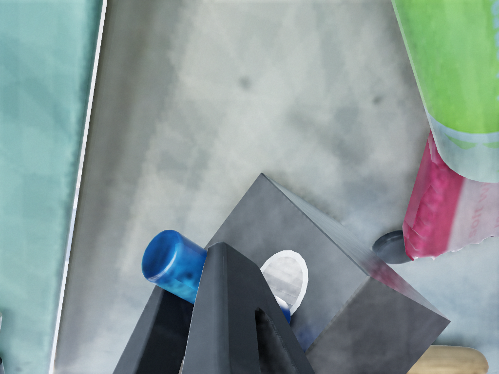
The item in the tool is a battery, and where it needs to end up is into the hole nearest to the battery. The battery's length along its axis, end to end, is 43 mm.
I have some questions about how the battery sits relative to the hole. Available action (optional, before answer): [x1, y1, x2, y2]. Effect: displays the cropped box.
[110, 124, 360, 374]
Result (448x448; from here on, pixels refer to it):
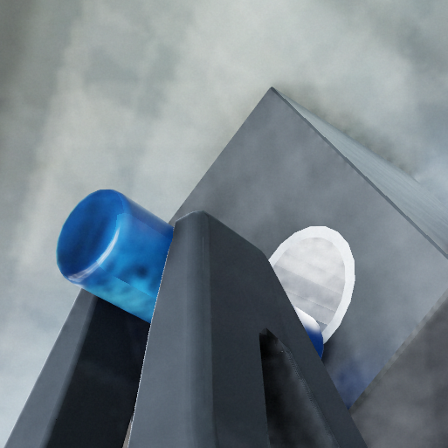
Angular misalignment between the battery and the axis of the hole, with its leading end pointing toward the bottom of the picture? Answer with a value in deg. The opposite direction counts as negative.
+6
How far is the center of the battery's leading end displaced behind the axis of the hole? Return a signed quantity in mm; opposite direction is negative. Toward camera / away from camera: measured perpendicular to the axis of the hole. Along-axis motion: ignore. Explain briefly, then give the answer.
Leading end at (295, 353), hole at (302, 290)
Gap along the axis ≈ 2.0 mm
Pushed straight in, it lands at (304, 356)
Its miss has a component of 25.6 px toward the viewer
Scale that way ≈ 5.2 px/mm
Offset = 25.6 / 5.2 = 4.9 mm
Answer: -4.9
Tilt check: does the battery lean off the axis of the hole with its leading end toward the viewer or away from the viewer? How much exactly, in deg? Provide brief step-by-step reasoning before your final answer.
Leading end at (295, 353)
30 mm back along its center line: (159, 277)
If it were straight, that would be at (129, 292)
The difference has a component of 19.2 px toward the viewer
At about 5.18 px/mm, that's 19.2 / 5.18 = 3.7 mm
Its rear end leans asin(3.7 / 30) = 7° that way, so its leading end points away from the viewer
Answer: 7° away
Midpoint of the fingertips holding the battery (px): (179, 253)
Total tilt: 9°
